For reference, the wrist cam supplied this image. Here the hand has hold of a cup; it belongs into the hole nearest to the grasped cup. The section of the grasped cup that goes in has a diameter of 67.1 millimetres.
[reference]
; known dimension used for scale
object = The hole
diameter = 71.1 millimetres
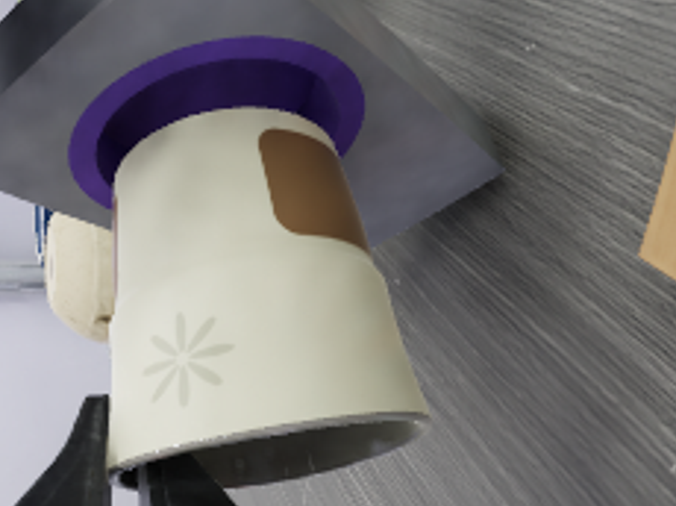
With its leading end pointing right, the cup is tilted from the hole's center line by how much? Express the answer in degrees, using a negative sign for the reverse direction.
4
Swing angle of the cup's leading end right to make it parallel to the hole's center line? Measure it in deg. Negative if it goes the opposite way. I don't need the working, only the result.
-4
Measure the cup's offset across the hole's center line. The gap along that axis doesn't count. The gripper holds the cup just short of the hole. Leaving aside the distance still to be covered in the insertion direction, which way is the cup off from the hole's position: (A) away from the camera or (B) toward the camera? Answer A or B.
A
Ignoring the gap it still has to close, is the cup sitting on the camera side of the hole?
No
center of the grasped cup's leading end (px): (226, 172)
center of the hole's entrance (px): (220, 144)
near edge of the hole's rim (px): (199, 64)
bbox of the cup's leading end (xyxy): [118, 103, 333, 227]
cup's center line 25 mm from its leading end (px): (238, 249)
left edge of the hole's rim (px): (100, 174)
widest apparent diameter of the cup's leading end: 218 px
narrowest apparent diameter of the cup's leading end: 120 px
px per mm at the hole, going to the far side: 2.0
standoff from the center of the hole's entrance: 5.9 mm
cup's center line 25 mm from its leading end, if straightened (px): (245, 248)
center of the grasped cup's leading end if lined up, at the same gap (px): (224, 161)
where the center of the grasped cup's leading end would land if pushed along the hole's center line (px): (222, 156)
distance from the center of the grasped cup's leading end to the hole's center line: 6.3 mm
